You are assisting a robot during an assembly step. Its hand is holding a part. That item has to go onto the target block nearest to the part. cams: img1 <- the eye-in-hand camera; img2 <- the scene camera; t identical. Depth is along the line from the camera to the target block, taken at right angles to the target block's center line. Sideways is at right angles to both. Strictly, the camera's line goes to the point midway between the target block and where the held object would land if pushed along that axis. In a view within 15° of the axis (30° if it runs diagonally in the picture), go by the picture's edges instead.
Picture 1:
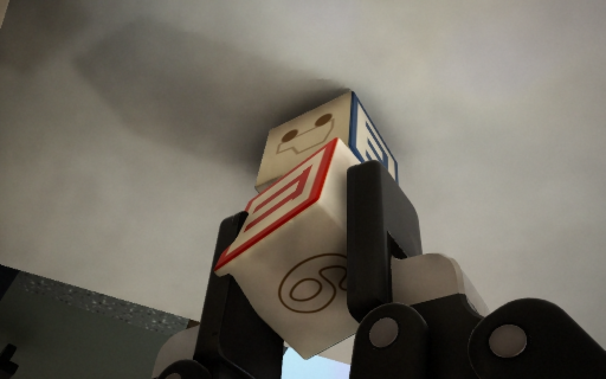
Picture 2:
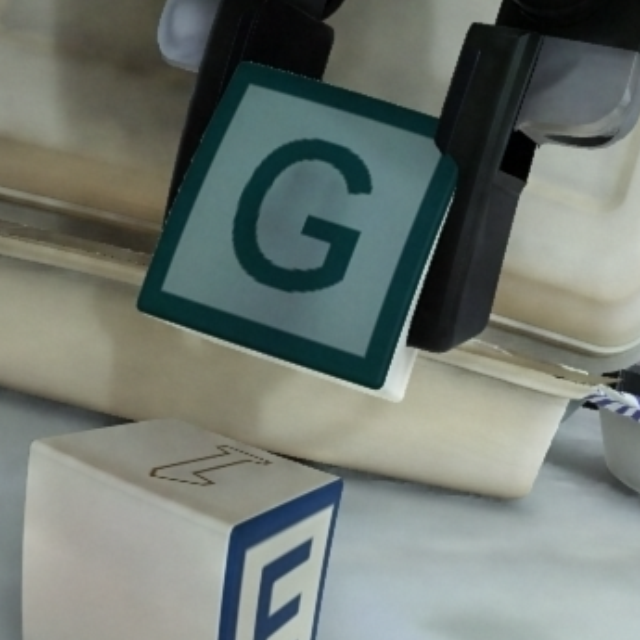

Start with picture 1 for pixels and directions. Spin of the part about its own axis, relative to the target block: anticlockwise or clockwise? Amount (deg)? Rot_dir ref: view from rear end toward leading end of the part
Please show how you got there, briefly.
Across its leading end, its midline runs from x=290, y=169 to x=368, y=254
Matched to the target block, that would run from x=300, y=163 to x=358, y=258
So it's rolled about 12° anticlockwise
Answer: Anticlockwise, 12°
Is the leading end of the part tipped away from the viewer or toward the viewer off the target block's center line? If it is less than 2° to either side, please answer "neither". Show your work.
If it were straight, the part would be seen about 40° from end-on
It's seen about 32° from end-on
Its rear end leans 40 - 32 = 8° toward the viewer, so its leading end points away from the viewer
Answer: Away
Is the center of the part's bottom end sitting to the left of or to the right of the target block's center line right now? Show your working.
Leading end at x=330, y=212, target block at x=328, y=206
Gap along the axis ≈ 13.1 mm
Pushed straight on, it lands at x=333, y=181
Its miss has a component of 3.1 px to the right
Scale that way ≈ 3.72 px/mm
Offset = 3.1 / 3.72 = 0.8 mm
Answer: Right
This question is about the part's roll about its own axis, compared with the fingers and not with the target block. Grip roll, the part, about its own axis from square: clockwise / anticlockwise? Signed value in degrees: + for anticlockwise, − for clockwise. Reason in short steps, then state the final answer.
Across its leading end, its midline runs from x=290, y=169 to x=368, y=254
Square in the fingers, that would run from x=302, y=162 to x=357, y=259
So it's rolled about 13° anticlockwise
Answer: 13
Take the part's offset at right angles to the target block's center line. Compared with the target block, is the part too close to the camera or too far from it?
Too close
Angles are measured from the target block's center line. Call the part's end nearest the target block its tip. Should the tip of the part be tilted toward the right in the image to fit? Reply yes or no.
no
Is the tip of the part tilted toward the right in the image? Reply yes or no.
yes
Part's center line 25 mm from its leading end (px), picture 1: x=314, y=273
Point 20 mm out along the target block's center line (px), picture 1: x=322, y=257
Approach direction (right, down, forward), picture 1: [0.10, -0.61, 0.79]
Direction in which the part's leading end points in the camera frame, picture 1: [0.18, -0.47, 0.86]
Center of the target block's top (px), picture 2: x=194, y=460
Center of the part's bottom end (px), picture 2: x=280, y=362
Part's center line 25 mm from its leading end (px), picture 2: x=352, y=173
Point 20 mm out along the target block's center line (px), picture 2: x=230, y=292
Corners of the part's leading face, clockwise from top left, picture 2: x=130, y=309, x=381, y=393, x=401, y=404, x=212, y=342
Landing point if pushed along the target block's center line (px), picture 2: x=259, y=465
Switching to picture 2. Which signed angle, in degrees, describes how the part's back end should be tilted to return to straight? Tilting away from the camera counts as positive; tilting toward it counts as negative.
-8°
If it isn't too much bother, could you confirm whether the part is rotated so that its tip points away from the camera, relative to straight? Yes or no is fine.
No
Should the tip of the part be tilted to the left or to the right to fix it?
The tip should be tilted to the right.
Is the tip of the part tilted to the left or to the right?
The tip is tilted to the left.
